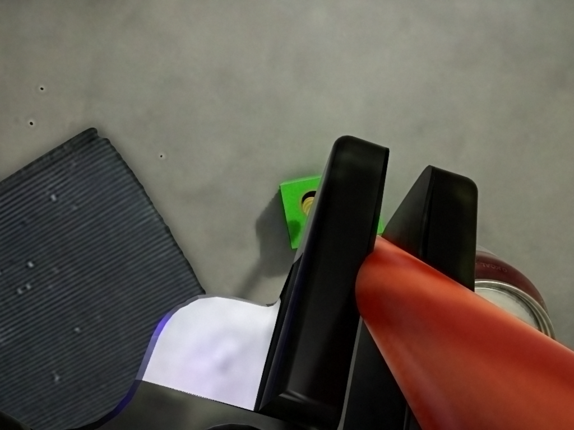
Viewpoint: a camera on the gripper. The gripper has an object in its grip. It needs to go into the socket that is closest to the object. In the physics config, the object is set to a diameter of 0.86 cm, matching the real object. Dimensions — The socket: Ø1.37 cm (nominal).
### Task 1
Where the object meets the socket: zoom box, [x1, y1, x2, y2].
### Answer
[270, 160, 370, 260]
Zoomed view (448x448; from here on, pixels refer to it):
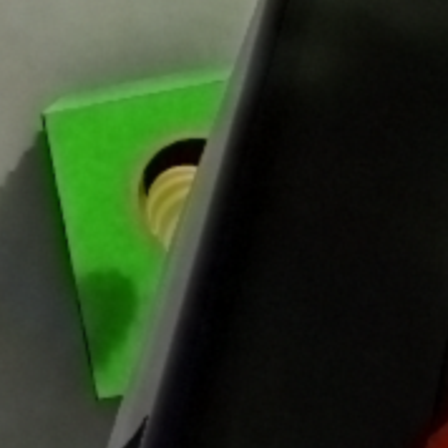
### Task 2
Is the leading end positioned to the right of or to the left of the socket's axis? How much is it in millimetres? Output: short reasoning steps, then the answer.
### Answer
Leading end at x=185, y=204, socket at x=195, y=195
Gap along the axis ≈ 21.5 mm
Pushed straight in, it lands at x=188, y=184
Its miss has a component of 7.0 px to the left
Scale that way ≈ 8.38 px/mm
Offset = 7.0 / 8.38 = 0.8 mm
Answer: left, 0.8 mm
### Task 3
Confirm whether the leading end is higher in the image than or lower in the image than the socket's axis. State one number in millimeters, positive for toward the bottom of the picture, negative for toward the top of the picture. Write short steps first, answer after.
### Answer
Leading end at x=185, y=204, socket at x=195, y=195
Gap along the axis ≈ 21.5 mm
Pushed straight in, it lands at x=188, y=184
Its miss has a component of 11.0 px toward the top of the picture
Scale that way ≈ 8.33 px/mm
Offset = 11.0 / 8.33 = 1.3 mm
Answer: -1.3
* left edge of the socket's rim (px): x=138, y=195
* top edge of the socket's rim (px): x=195, y=138
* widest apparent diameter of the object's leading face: 79 px
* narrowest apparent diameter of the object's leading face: 78 px
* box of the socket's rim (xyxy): [138, 138, 253, 252]
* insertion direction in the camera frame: [0.07, -0.13, 0.99]
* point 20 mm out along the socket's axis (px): x=193, y=214
